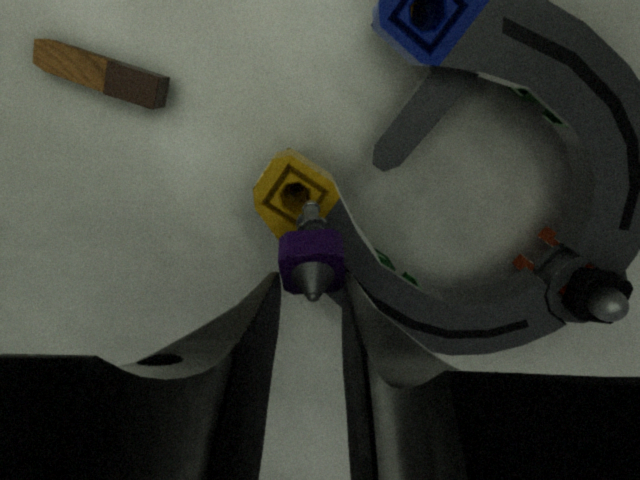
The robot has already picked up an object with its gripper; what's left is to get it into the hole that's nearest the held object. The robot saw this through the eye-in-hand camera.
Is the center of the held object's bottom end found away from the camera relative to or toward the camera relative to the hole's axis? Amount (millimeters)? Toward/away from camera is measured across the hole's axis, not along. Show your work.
Leading end at (311, 204), hole at (295, 197)
Gap along the axis ≈ 11.5 mm
Pushed straight in, it lands at (311, 196)
Its miss has a component of 2.4 px toward the camera
Scale that way ≈ 2.37 px/mm
Offset = 2.4 / 2.37 = 1.0 mm
Answer: Toward, 1.0 mm
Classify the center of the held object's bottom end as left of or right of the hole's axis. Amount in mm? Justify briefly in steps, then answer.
Leading end at (311, 204), hole at (295, 197)
Gap along the axis ≈ 11.5 mm
Pushed straight in, it lands at (311, 196)
Its miss has a component of 15.3 px right
Scale that way ≈ 2.45 px/mm
Offset = 15.3 / 2.45 = 6.2 mm
Answer: Right, 6.2 mm
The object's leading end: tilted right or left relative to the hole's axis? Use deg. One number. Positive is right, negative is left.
-3
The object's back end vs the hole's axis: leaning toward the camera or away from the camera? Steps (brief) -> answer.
If it were straight, the object would be seen about 16° from end-on
It's seen about 43° from end-on
Its back end leans 43 - 16 = 27° away from the camera, so its leading end points toward the camera
Answer: Away
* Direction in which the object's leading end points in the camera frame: [-0.03, -0.74, 0.67]
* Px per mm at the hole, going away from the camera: 2.4
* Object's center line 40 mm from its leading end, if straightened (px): (311, 243)
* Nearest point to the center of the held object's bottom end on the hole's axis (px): (294, 206)
